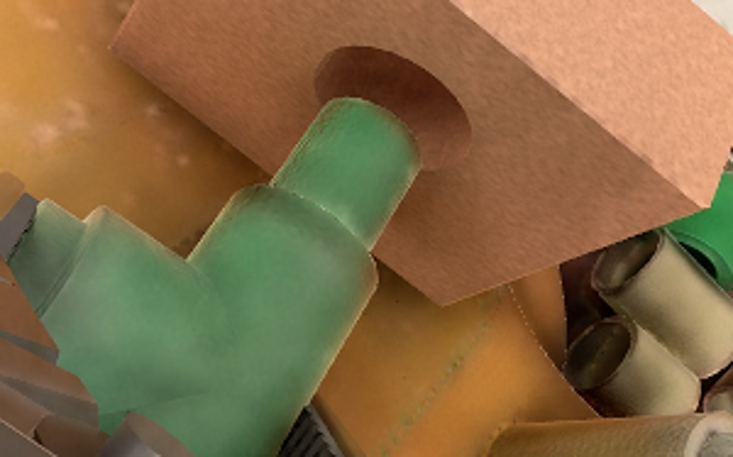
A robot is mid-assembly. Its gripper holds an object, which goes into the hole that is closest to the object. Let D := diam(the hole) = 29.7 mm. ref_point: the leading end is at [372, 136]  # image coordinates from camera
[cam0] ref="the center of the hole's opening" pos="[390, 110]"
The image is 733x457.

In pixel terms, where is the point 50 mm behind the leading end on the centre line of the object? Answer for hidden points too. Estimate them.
[220, 375]
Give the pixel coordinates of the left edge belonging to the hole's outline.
[316, 65]
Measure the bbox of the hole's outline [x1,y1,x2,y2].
[314, 45, 471, 169]
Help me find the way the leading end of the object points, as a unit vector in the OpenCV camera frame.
[0.49, -0.70, 0.51]
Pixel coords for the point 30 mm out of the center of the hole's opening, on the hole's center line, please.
[307, 245]
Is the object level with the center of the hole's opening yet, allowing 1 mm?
No
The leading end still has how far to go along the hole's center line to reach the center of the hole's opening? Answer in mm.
3.1 mm
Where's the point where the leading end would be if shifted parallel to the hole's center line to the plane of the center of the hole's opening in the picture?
[380, 124]
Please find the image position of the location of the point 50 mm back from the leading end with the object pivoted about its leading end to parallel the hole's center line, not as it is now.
[223, 377]
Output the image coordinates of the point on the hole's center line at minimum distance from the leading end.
[382, 123]
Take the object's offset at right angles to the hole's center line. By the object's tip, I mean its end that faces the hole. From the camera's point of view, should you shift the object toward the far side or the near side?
The near side
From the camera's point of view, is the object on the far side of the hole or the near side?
The far side
